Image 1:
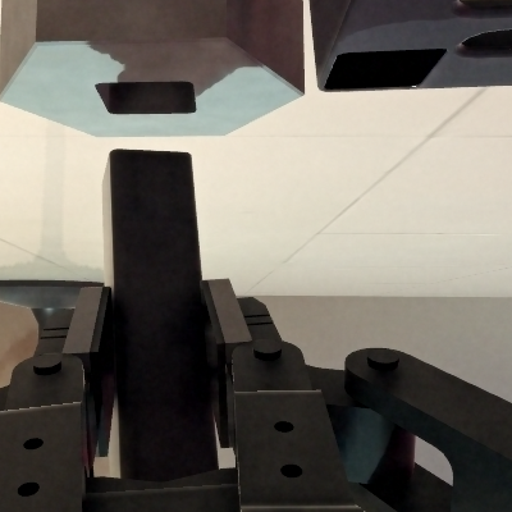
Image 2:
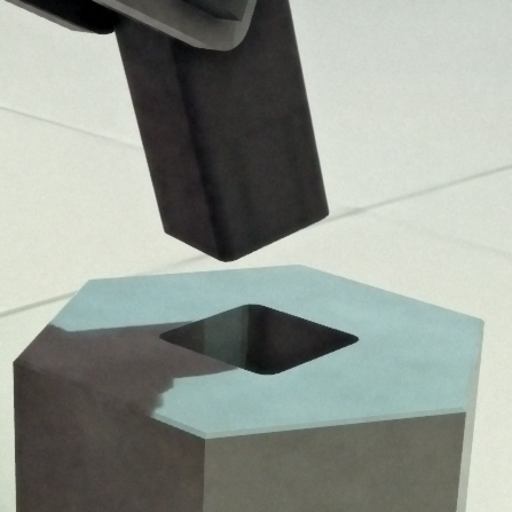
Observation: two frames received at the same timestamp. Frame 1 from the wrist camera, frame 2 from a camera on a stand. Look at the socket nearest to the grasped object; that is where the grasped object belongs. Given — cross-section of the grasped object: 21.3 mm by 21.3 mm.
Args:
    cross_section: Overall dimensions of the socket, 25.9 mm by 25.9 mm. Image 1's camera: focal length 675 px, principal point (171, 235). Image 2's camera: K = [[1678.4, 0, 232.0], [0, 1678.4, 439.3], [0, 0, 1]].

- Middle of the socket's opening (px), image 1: (148, 99)
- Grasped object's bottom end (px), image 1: (145, 170)
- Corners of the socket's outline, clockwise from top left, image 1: (92, 82), (193, 81), (196, 113), (109, 114)
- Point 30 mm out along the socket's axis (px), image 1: (146, 206)
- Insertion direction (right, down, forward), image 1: [0.01, -0.99, 0.14]
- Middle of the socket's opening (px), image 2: (259, 337)
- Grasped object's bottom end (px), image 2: (246, 223)
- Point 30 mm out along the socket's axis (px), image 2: (266, 166)
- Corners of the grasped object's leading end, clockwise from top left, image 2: (159, 231), (264, 184), (335, 214), (226, 265)
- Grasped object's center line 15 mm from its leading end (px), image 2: (227, 138)
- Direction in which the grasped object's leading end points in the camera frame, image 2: [0.20, 0.84, 0.51]
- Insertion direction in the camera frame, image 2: [-0.03, 0.91, 0.41]
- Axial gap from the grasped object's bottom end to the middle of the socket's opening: 2.12 cm
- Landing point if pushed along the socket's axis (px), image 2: (241, 344)
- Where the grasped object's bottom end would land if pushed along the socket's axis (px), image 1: (146, 93)
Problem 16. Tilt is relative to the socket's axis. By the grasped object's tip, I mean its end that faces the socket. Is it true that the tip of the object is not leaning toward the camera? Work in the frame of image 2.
Yes
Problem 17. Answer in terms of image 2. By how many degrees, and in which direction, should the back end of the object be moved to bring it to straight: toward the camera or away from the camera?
7.6°, away from the camera
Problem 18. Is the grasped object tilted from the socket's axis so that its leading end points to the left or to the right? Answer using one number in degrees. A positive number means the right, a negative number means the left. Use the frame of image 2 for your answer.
13.4
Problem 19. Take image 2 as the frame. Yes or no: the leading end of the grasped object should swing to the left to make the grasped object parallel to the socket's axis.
Yes
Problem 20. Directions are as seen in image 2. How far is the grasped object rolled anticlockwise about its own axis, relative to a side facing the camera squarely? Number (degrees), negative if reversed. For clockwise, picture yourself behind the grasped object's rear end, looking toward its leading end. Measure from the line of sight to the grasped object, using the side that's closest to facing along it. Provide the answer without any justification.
27.9
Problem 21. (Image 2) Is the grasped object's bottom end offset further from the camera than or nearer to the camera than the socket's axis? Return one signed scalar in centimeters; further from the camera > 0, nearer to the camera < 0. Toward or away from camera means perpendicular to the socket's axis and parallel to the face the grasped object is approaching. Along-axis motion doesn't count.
-0.35
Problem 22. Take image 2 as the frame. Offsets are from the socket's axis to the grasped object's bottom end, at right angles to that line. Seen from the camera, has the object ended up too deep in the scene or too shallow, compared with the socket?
Too shallow
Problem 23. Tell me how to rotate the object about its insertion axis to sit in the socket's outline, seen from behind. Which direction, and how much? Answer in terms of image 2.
Counterclockwise, 16.4 degrees
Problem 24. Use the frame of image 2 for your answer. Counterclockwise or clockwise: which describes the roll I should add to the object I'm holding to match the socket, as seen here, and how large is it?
Counterclockwise, 16.4°.
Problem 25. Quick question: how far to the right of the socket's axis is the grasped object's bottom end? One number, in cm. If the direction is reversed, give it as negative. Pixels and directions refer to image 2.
-0.30
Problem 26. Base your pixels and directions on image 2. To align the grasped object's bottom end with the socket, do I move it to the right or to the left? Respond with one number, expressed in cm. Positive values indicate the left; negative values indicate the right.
-0.30
